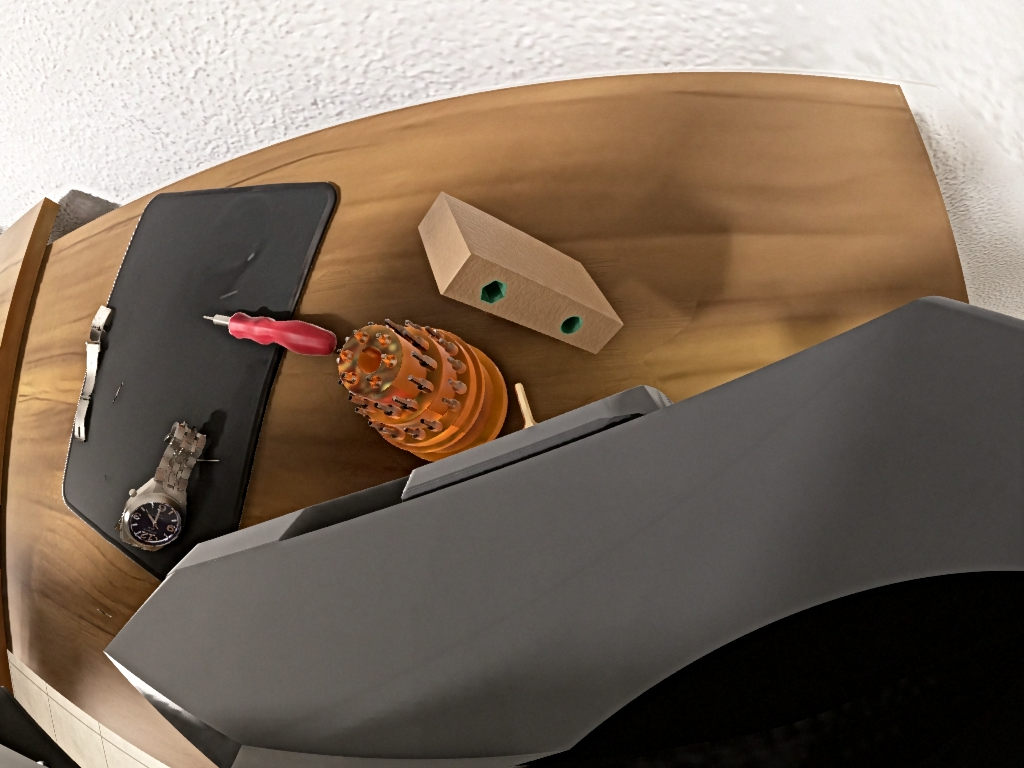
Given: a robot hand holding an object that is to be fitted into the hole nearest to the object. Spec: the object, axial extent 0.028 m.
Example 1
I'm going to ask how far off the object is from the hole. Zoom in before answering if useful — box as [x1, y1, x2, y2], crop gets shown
[400, 220, 660, 480]
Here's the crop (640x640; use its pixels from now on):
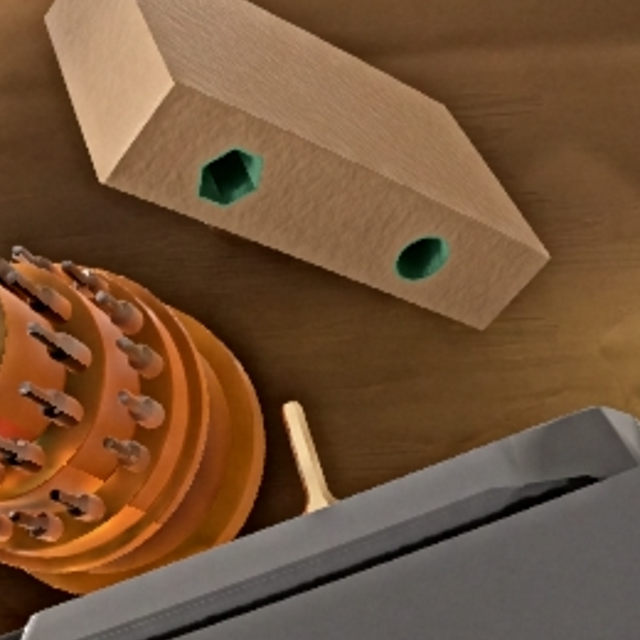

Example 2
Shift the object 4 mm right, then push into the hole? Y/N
No. Swing the object's rear end 7° right and 20° towards the camera, pivoting on its leading end. Then make that move, and guide it straight in.

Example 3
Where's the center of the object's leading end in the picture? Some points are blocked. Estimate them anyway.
(289, 402)

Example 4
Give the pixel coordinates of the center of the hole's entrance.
(229, 177)

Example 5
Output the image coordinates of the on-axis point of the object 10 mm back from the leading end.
(319, 501)

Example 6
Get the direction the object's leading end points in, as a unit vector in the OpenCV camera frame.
[-0.28, -0.91, 0.31]

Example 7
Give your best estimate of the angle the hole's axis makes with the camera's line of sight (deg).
41°

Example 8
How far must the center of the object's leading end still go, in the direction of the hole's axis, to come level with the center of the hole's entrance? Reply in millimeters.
33 mm

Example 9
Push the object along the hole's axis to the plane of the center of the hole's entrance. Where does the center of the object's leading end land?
(197, 189)
